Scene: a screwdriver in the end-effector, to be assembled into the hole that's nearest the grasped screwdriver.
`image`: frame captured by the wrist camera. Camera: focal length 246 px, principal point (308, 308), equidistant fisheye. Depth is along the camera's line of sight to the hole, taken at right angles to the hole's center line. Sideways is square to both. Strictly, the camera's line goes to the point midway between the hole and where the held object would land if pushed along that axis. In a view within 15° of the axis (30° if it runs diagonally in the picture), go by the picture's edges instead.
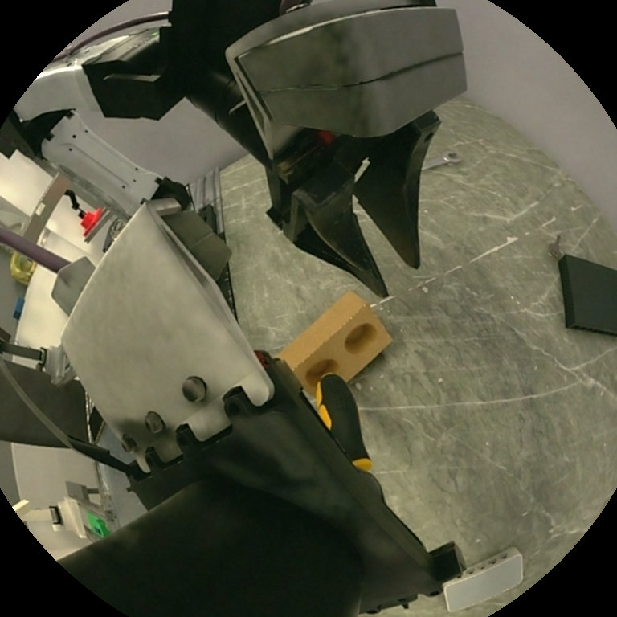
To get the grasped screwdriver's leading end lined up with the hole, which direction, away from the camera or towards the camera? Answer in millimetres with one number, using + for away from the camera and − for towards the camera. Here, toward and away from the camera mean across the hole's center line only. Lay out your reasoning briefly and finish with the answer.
Leading end at (328, 379), hole at (322, 373)
Gap along the axis ≈ 9.5 mm
Pushed straight in, it lands at (324, 373)
Its miss has a component of 1.1 px away from the camera
Scale that way ≈ 0.72 px/mm
Offset = 1.1 / 0.72 = 1.5 mm
Answer: -1.5

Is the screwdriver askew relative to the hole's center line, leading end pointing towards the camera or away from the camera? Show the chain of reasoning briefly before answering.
If it were straight, the screwdriver would be seen about 47° from end-on
It's seen about 41° from end-on
Its tail end leans 47 - 41 = 6° towards the camera, so its leading end points away from the camera
Answer: Away

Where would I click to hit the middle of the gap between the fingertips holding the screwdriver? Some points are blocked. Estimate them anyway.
(358, 474)

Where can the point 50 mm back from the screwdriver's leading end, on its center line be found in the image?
(341, 417)

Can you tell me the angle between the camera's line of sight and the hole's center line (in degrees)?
45°
